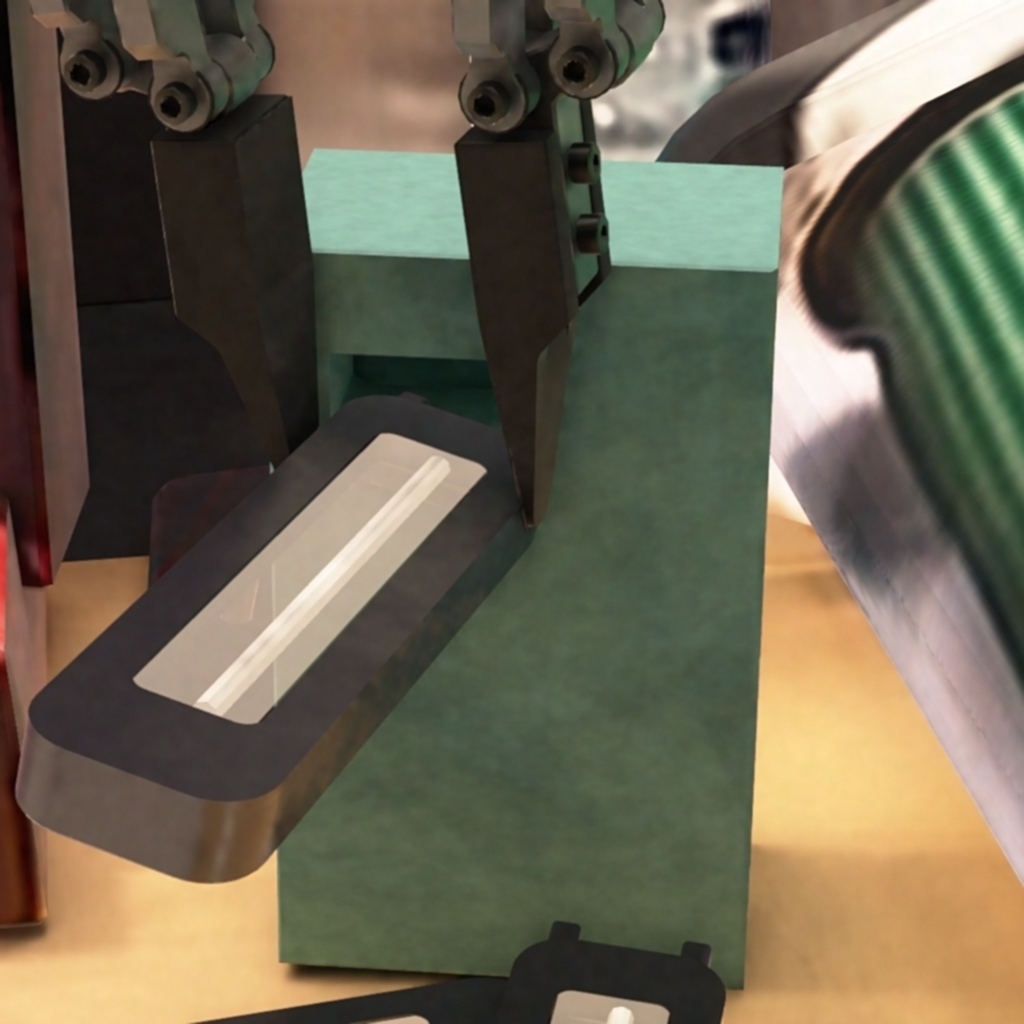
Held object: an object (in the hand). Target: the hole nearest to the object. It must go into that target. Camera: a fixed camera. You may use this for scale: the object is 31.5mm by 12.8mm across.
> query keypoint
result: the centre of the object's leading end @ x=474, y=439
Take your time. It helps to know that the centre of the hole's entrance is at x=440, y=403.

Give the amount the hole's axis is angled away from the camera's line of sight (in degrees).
22.5°

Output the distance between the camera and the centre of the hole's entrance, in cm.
49.5 cm

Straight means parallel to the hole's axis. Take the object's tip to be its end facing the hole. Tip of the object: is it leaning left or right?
Right.

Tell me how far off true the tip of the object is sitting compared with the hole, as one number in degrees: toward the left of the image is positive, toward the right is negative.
-13.2°

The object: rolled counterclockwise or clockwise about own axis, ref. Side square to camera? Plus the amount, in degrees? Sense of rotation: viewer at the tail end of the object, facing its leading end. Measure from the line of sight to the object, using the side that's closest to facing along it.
Counterclockwise, 27.6°

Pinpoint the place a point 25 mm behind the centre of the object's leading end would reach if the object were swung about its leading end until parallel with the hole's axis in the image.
x=455, y=505

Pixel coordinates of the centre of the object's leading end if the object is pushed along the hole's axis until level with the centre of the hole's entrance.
x=476, y=429

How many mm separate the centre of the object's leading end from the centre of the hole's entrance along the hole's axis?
3.9 mm

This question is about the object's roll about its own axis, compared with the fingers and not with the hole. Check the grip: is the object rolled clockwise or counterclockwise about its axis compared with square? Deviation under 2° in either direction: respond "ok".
Clockwise

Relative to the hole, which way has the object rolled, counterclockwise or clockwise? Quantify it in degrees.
Clockwise, 11.3°

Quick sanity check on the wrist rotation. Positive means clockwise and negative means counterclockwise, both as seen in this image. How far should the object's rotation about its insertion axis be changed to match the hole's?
-11.3°

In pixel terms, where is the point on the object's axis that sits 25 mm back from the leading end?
x=414, y=502

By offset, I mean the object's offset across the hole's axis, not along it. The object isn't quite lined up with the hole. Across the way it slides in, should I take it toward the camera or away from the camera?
toward

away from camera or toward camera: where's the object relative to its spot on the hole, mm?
away from camera, 2.4 mm

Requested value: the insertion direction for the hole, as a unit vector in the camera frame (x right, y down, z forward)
[0.09, -0.40, 0.91]
